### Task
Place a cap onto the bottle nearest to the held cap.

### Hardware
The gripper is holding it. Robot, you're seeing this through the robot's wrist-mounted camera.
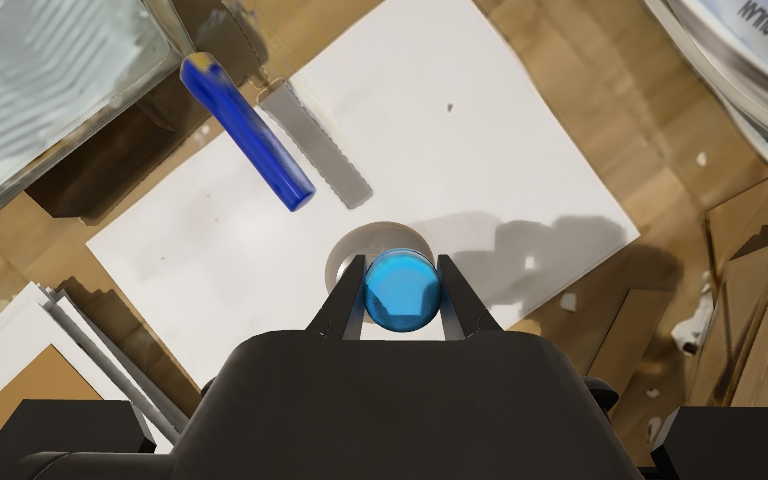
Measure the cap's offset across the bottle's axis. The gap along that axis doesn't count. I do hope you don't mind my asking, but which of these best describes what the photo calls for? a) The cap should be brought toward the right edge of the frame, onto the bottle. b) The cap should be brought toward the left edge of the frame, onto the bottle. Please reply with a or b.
b
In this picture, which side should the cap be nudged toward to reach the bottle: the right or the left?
It should be nudged toward the left.
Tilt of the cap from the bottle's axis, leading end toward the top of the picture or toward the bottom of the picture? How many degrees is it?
up, 3 degrees
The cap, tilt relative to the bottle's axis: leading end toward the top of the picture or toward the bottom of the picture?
up
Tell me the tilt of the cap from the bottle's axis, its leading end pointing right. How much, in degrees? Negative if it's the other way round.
-1
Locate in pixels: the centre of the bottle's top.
[368, 286]
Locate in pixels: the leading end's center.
[401, 285]
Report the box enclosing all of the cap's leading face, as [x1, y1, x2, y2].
[364, 248, 439, 320]
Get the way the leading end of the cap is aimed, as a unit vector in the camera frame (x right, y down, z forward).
[0.02, -0.13, 0.99]
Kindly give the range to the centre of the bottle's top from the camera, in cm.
16.5 cm
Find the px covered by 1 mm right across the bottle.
2.3
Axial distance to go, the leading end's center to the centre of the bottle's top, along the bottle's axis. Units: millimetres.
Unclear when looking along the axis: roughly 0 to 11 mm. A side view would settle it.
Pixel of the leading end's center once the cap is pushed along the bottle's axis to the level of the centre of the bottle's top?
[401, 283]
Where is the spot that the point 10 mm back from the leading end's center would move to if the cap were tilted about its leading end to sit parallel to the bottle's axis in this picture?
[401, 290]
